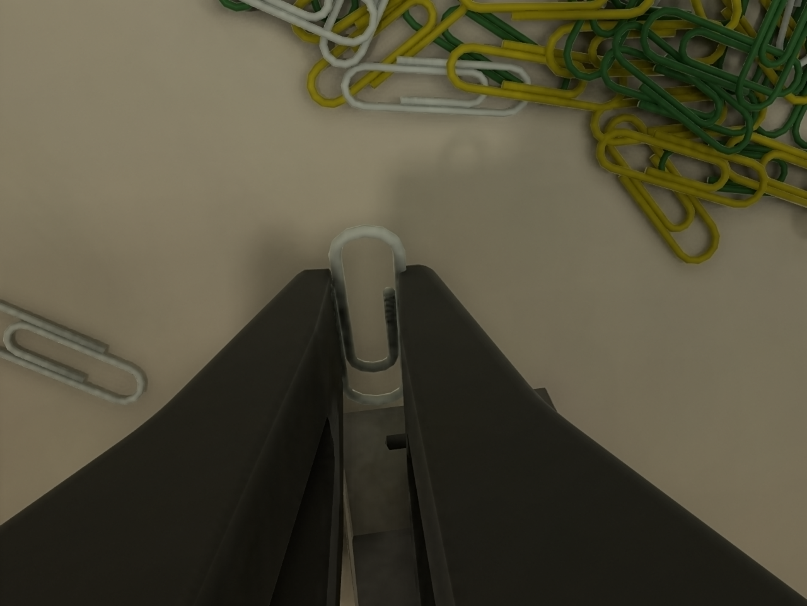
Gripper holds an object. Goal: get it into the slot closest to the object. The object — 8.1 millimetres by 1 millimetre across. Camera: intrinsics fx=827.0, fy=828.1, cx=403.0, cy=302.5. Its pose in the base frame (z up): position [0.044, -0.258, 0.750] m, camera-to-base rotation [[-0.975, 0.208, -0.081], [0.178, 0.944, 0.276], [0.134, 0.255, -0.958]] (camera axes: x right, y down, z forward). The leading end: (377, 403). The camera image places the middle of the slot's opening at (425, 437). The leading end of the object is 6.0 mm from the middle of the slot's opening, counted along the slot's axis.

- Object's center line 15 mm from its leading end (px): (368, 324)
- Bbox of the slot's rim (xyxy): [385, 426, 464, 449]
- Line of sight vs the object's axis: 31.4°
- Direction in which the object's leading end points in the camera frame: [0.04, 0.62, 0.79]
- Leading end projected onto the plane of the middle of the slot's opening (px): (380, 442)
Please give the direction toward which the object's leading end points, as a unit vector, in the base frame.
[0.03, 0.81, -0.59]
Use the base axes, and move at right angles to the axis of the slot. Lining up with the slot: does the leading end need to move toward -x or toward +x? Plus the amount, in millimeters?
5 mm -x
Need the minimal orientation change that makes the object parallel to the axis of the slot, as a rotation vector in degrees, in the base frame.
[19, -3, -3]
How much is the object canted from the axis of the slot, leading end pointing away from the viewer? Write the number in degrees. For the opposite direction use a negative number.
18.9
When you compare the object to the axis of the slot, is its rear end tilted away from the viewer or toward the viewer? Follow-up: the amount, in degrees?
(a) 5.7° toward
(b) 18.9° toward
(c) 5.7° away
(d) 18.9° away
b
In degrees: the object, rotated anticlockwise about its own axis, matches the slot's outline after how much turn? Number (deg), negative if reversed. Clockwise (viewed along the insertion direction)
7.3
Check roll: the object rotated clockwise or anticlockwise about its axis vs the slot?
Clockwise
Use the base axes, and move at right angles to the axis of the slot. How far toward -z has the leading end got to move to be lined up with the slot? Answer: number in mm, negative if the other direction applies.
0
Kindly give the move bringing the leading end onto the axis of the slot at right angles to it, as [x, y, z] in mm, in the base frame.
[-5.3, 0.6, 0.2]
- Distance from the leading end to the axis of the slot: 5 mm
